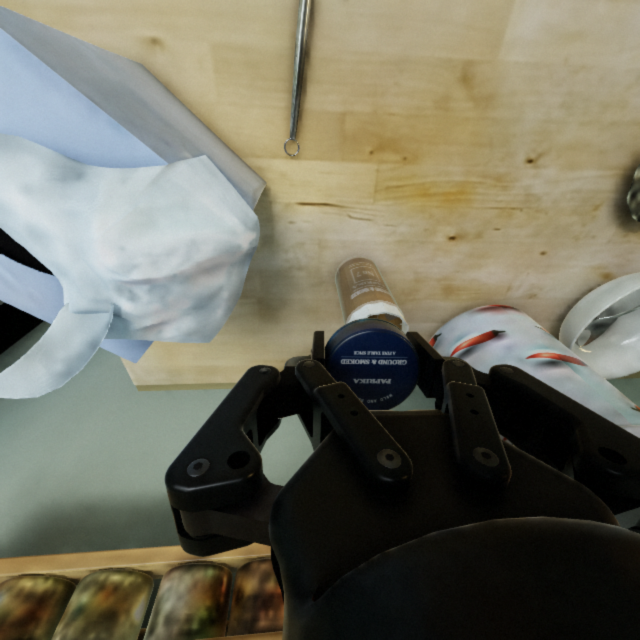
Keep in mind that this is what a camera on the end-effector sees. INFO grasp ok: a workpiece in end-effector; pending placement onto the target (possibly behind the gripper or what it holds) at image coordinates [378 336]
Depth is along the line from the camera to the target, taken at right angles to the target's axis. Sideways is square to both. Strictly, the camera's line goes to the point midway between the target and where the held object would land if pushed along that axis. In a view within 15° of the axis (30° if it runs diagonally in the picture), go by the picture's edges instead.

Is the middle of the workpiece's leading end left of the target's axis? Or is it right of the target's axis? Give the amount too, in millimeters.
12.1 mm left
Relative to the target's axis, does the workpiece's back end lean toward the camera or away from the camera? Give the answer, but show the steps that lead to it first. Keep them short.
If it were straight, the workpiece would be seen about 45° from end-on
It's seen about 29° from end-on
Its back end leans 45 - 29 = 16° toward the camera, so its leading end points away from the camera
=> Toward
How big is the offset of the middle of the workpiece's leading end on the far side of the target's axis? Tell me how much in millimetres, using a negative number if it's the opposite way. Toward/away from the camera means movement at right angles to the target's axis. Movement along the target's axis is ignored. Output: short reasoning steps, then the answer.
Leading end at (367, 360), target at (378, 336)
Gap along the axis ≈ 43.8 mm
Pushed straight on, it lands at (354, 317)
Its miss has a component of 26.4 px toward the camera
Scale that way ≈ 1.07 px/mm
Offset = 26.4 / 1.07 = 24.7 mm
=> -24.7
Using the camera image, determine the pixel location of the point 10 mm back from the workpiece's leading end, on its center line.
(370, 368)
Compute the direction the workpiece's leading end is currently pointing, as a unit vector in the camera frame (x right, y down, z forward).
[-0.02, -0.33, 0.95]
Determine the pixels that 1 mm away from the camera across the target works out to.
1.0
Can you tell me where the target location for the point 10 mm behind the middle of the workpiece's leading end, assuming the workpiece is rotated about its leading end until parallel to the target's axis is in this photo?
(371, 372)
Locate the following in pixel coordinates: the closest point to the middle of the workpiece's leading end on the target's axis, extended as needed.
(396, 380)
